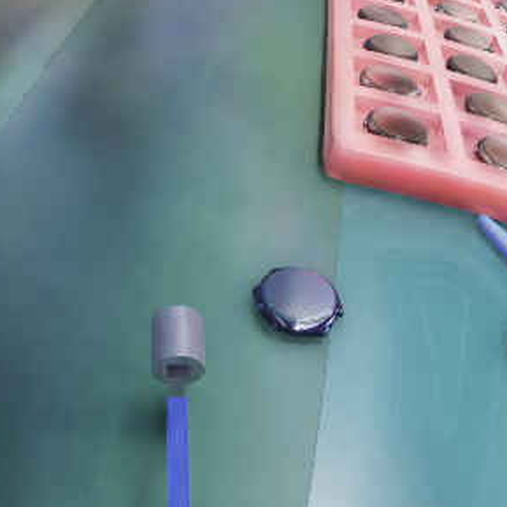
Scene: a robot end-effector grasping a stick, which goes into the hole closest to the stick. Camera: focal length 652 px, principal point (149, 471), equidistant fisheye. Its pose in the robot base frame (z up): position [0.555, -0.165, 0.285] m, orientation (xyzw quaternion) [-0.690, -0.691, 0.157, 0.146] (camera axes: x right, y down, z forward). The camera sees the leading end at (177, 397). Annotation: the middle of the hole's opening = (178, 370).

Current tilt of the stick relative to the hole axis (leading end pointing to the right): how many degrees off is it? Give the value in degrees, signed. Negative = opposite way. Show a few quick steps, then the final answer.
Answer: Leading end at (177, 397)
30 mm back along its center line: (178, 465)
If it were straight, that would be at (178, 465)
The difference has a component of 0.1 px to the right
At about 2.64 px/mm, that's 0.1 / 2.64 = 0.0 mm
Its back end leans asin(0.0 / 30) = 0° that way
Final answer: 0

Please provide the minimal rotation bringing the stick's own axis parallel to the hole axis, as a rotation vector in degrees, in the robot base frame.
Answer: [0, 0, 0]

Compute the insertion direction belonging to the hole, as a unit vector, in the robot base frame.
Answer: [-1.00, 0.00, 0.00]

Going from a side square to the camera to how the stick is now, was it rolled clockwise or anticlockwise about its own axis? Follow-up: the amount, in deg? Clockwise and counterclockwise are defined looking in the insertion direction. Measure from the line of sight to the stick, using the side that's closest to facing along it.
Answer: Unclear from this view: somewhere between 8 degrees clockwise and 29 degrees anticlockwise. A closer look or another angle would help.

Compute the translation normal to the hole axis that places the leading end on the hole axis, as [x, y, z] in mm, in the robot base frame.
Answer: [0.0, 0.6, -0.4]

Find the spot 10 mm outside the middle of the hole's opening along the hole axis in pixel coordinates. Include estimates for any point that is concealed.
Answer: (178, 391)

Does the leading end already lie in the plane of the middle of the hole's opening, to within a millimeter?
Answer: No

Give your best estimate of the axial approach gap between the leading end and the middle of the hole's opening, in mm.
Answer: 13.1 mm

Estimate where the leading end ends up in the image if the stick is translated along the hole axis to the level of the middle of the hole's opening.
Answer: (176, 370)
